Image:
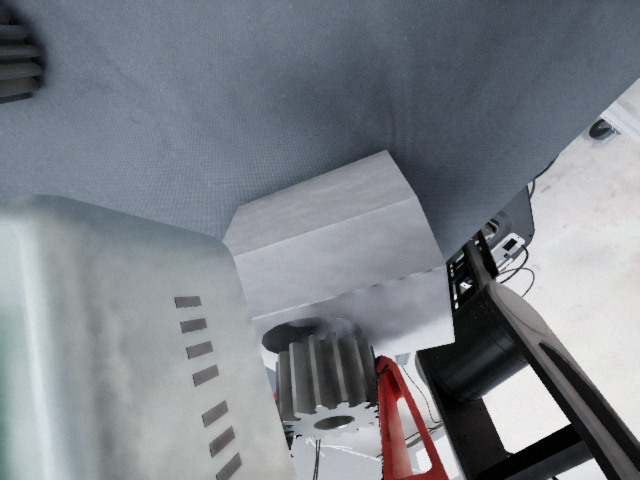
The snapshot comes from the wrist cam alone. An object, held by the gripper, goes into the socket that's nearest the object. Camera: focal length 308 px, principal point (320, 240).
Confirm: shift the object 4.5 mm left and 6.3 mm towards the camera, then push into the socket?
No. Swing the object's back end 3° left and 7° away from the camera, pivoting on its leading end. Then make that move, and guide it straight in.
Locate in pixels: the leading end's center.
(324, 357)
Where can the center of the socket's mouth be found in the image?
(312, 339)
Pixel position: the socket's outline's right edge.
(362, 334)
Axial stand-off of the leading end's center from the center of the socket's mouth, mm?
5.9 mm
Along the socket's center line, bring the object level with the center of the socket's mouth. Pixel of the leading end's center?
(323, 343)
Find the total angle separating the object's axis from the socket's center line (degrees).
7°
